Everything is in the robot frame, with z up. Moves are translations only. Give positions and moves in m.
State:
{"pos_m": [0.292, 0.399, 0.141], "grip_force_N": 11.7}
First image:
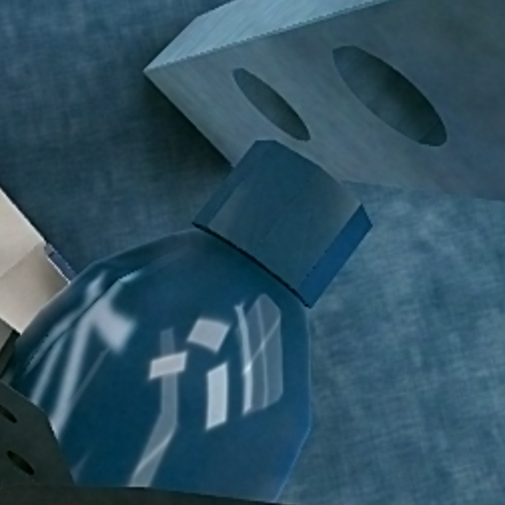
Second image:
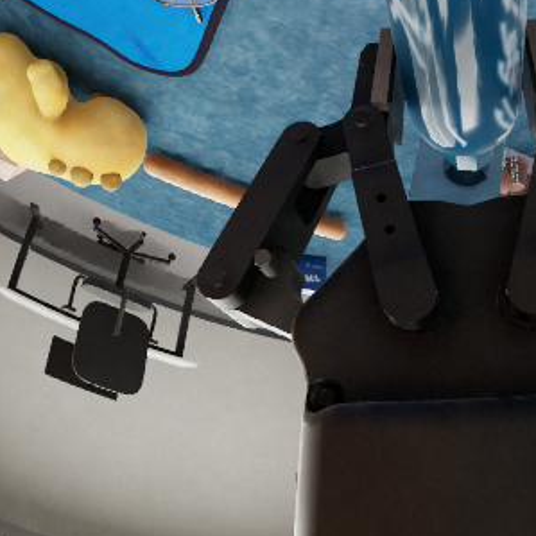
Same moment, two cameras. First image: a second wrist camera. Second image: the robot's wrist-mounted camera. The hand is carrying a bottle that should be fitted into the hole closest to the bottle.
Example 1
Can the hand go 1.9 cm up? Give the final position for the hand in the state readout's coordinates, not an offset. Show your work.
Now at [0.292, 0.399, 0.141]
Move by [0.000, 0.000, 0.019]
x: 0.292 + 0.000 = 0.292
y: 0.399 + 0.000 = 0.399
z: 0.141 + 0.019 = 0.160
Answer: [0.292, 0.399, 0.160]
